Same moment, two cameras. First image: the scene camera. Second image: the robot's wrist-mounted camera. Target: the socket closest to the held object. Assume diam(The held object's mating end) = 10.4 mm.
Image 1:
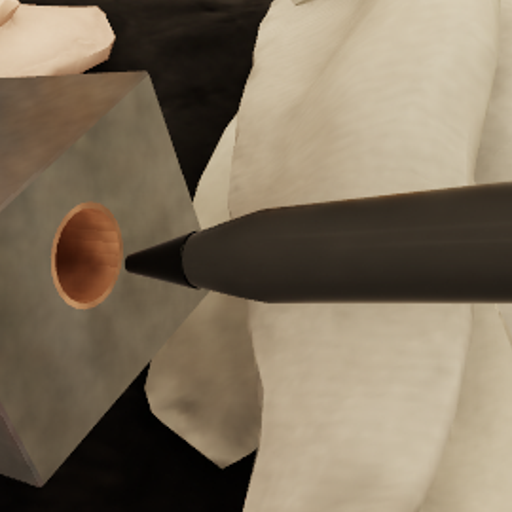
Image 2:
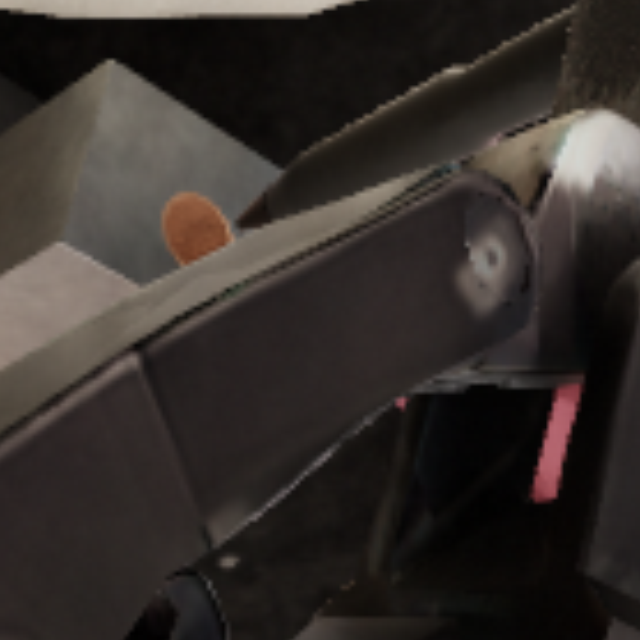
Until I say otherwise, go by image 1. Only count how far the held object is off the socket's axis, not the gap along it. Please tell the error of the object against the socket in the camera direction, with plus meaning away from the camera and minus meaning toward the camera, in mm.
-1.8 mm

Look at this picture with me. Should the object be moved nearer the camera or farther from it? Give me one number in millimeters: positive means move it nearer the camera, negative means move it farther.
-1.8 mm

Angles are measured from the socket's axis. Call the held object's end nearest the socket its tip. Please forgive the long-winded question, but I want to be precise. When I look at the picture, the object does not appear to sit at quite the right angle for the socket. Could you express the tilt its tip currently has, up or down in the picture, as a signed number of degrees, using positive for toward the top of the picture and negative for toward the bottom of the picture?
-8°
